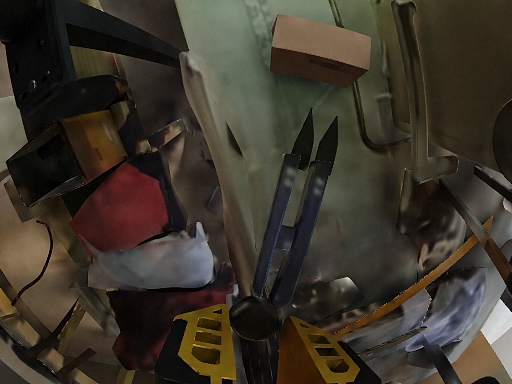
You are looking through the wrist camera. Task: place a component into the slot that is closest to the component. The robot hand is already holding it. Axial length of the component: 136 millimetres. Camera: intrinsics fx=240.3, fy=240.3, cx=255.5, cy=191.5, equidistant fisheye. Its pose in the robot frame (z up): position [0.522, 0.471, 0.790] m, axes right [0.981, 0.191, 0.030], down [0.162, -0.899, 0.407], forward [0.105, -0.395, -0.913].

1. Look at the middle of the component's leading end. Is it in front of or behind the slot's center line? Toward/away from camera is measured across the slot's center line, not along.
in front

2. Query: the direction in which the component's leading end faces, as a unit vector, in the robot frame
[0.09, 0.94, -0.34]

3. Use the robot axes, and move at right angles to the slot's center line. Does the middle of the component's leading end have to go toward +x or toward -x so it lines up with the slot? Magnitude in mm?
+x, 3 mm

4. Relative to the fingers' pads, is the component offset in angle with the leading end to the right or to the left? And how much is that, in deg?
left, 1 degree

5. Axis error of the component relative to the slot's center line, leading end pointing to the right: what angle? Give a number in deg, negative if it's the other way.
3

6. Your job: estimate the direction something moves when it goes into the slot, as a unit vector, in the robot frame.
[0.00, 0.96, -0.27]

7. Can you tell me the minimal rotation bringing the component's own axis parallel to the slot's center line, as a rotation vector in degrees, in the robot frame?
[5, 1, 5]

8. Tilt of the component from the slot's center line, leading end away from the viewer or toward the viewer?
away

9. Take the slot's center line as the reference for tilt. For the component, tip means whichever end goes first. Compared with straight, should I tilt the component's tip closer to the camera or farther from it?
Closer to the camera.

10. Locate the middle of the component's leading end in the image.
x=324, y=111

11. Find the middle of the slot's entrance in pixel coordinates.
x=331, y=66

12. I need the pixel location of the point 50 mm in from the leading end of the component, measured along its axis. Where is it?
x=301, y=203

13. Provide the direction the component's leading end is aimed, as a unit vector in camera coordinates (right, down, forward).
[0.26, -0.97, -0.05]

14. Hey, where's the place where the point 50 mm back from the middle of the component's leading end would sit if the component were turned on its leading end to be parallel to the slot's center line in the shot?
x=307, y=203

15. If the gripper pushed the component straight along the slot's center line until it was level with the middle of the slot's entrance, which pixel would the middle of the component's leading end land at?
x=331, y=61

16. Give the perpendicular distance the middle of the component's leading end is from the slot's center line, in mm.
7 mm
